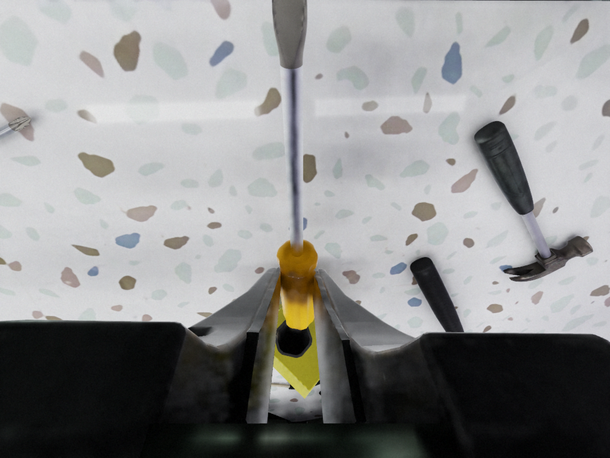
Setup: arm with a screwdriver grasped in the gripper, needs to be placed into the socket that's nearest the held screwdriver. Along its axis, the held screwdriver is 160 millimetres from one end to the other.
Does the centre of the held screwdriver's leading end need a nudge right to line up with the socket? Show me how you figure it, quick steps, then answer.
Leading end at (299, 316), socket at (293, 337)
Gap along the axis ≈ 33.9 mm
Pushed straight in, it lands at (296, 332)
Its miss has a component of 2.9 px right
Scale that way ≈ 1.49 px/mm
Offset = 2.9 / 1.49 = 1.9 mm
So: no
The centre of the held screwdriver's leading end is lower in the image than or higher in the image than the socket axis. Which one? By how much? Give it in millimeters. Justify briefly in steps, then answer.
Leading end at (299, 316), socket at (293, 337)
Gap along the axis ≈ 33.9 mm
Pushed straight in, it lands at (296, 332)
Its miss has a component of 5.4 px up in the image
Scale that way ≈ 1.53 px/mm
Offset = 5.4 / 1.53 = 3.5 mm
So: higher, 3.5 mm
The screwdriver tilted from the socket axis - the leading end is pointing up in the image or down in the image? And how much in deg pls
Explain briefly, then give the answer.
Leading end at (299, 316)
50 mm back along its center line: (297, 273)
If it were straight, that would be at (305, 280)
The difference has a component of 6.9 px up in the image
At about 2.04 px/mm, that's 6.9 / 2.04 = 3.4 mm
Its rear end leans asin(3.4 / 50) = 4° that way, so its leading end points down in the image
So: down, 4°
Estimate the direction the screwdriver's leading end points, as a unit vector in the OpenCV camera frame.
[-0.01, 0.61, 0.79]
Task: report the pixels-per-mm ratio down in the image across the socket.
1.5
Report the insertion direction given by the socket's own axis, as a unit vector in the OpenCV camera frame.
[-0.07, 0.55, 0.83]
